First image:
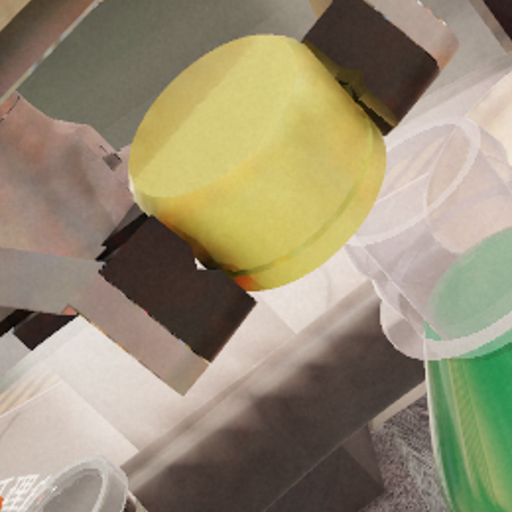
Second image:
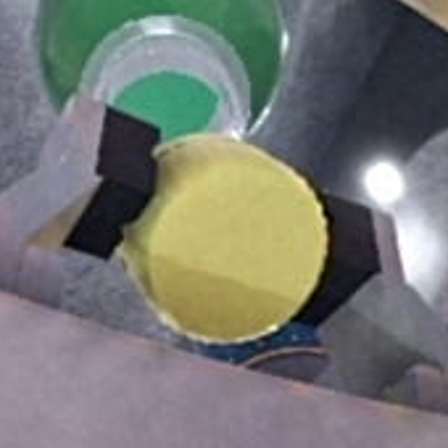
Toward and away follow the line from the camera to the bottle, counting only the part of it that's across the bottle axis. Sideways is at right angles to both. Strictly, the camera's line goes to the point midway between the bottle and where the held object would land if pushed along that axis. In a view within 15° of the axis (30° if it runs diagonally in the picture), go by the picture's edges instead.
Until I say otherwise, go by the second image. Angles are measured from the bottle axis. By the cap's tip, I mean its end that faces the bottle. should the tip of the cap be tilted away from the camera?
no
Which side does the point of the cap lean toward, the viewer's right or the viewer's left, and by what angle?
The viewer's left, 12°
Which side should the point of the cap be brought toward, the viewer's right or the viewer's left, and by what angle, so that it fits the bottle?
The viewer's right, 12°
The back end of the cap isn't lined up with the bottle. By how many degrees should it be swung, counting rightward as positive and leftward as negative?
-12°
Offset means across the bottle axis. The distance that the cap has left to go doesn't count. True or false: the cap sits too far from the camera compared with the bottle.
True
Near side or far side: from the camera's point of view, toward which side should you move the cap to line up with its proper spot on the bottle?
Near side
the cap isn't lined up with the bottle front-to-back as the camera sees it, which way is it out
back, away from the camera
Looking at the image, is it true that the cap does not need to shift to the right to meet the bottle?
Yes
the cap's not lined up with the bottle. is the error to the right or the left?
to the right
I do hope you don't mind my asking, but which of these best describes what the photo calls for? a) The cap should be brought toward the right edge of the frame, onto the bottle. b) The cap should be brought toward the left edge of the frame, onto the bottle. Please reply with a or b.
b
